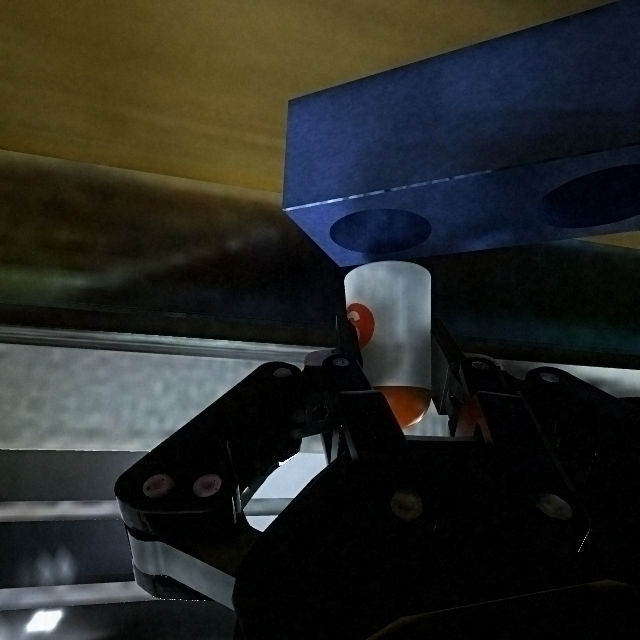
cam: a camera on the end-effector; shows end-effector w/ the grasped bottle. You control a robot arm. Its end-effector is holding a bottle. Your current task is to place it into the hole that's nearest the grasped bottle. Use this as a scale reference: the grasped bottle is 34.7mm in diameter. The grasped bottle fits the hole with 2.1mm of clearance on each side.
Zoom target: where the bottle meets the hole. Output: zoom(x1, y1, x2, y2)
zoom(230, 150, 580, 500)
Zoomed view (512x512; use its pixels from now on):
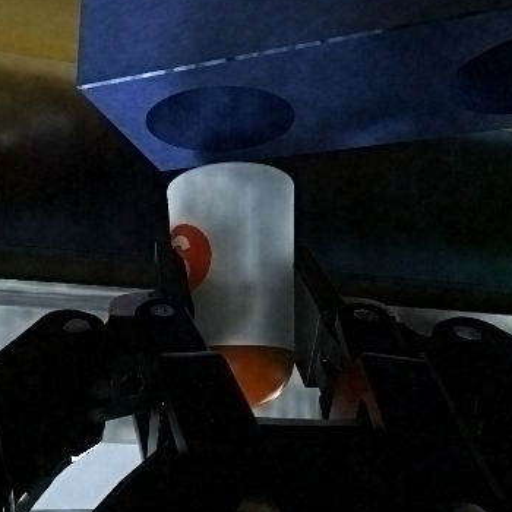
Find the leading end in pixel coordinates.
(229, 188)
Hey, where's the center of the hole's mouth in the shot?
(219, 122)
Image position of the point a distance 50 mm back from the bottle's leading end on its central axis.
(236, 369)
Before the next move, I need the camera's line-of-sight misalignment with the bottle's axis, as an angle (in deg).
66°
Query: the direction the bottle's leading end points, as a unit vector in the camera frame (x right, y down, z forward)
[0.02, -0.95, 0.31]
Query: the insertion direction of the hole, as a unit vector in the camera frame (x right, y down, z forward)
[0.03, -0.97, 0.24]
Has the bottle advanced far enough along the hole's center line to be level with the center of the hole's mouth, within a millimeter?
no
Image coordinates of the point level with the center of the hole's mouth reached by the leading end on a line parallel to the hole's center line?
(229, 142)
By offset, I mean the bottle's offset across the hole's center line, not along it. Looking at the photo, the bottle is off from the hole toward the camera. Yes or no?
No
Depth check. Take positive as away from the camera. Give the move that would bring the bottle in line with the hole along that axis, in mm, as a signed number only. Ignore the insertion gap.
-13.3
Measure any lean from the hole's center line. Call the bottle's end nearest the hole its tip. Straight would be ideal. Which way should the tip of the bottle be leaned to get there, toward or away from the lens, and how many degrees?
Toward the lens, 4°
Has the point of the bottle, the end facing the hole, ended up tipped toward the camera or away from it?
Away from it
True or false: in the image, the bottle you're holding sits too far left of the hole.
False
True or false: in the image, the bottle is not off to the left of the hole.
True
